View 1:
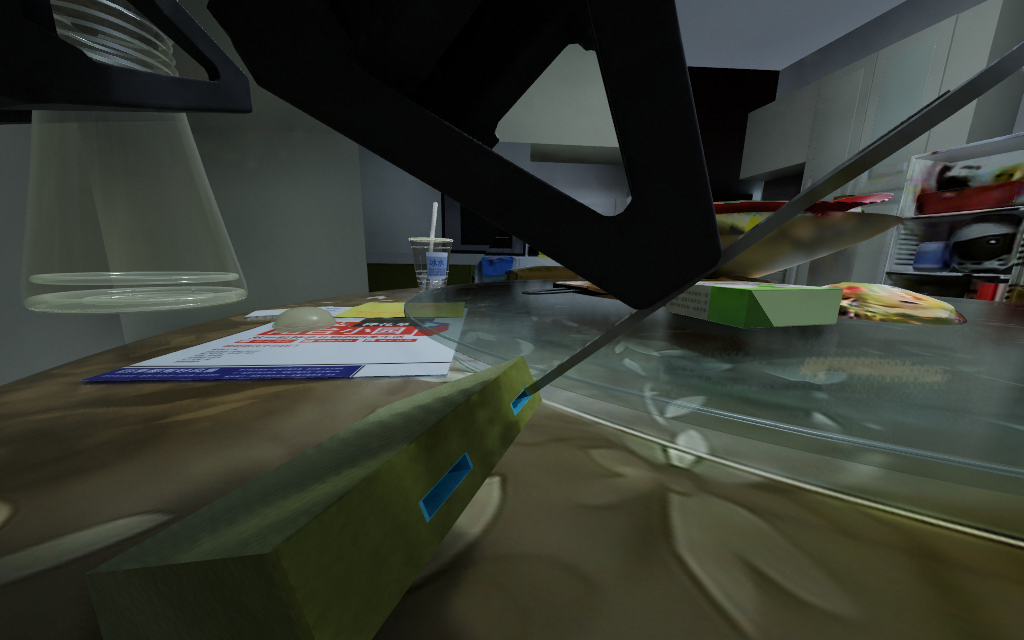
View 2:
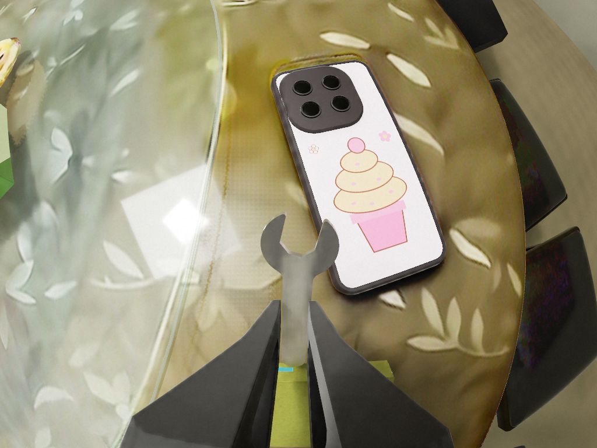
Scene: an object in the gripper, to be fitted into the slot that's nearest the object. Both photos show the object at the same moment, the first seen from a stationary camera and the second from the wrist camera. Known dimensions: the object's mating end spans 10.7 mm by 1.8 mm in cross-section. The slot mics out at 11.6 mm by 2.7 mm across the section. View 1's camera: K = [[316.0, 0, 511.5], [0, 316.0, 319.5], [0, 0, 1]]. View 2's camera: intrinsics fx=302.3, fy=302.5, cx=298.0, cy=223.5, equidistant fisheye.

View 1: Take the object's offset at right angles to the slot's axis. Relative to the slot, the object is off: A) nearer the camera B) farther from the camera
A
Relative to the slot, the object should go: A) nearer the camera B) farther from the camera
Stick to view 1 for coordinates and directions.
B
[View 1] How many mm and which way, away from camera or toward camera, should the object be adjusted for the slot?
6.8 mm away from the camera.
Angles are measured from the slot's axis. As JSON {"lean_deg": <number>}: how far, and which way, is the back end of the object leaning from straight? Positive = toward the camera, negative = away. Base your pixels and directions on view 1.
{"lean_deg": 5}
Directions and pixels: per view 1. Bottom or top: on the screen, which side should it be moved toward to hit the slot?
bottom
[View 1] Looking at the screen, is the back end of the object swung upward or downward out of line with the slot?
upward
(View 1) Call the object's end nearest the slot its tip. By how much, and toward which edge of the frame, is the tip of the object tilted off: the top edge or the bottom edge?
15° toward the bottom edge
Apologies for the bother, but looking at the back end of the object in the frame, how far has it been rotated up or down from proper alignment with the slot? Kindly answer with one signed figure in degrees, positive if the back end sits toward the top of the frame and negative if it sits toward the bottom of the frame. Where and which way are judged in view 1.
+15°
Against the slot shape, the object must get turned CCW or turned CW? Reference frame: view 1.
CCW
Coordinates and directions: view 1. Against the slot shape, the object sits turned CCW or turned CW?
CW
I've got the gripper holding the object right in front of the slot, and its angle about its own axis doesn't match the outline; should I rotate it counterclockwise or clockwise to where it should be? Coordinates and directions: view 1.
Rotate it 4° counterclockwise.
